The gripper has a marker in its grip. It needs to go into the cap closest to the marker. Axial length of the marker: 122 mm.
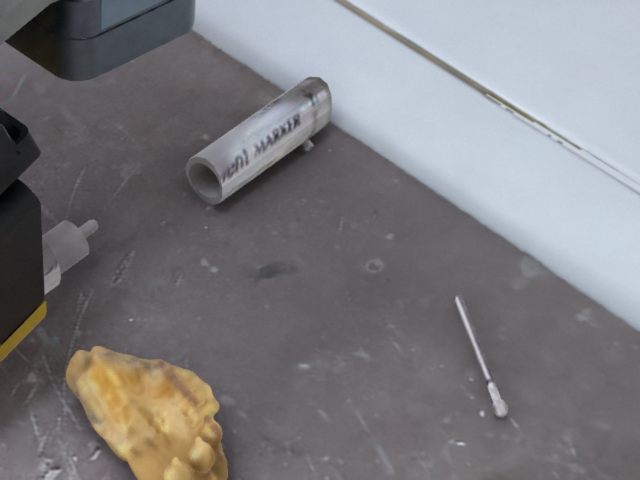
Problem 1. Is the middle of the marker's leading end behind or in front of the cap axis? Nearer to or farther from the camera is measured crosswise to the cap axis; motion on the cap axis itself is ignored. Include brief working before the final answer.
Leading end at (96, 222), cap at (204, 180)
Gap along the axis ≈ 35.3 mm
Pushed straight in, it lands at (193, 155)
Its miss has a component of 5.7 px toward the viewer
Scale that way ≈ 1.7 px/mm
Offset = 5.7 / 1.7 = 3.4 mm
Answer: In front
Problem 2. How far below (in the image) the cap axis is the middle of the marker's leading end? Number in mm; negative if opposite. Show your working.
Leading end at (96, 222), cap at (204, 180)
Gap along the axis ≈ 35.3 mm
Pushed straight in, it lands at (193, 155)
Its miss has a component of 26.7 px toward the top of the picture
Scale that way ≈ 3.67 px/mm
Offset = 26.7 / 3.67 = 7.3 mm
Answer: -7.3
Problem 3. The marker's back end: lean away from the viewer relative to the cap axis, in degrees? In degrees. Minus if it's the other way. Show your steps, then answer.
Leading end at (96, 222)
10 mm back along its center line: (68, 242)
If it were straight, that would be at (67, 242)
The difference has a component of 0.0 px toward the viewer
At about 1.54 px/mm, that's 0.0 / 1.54 = 0.0 mm
Its back end leans asin(0.0 / 10) = 0° that way
Answer: 0
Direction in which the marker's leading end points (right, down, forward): [0.69, -0.54, 0.49]
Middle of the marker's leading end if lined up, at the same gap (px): (108, 248)
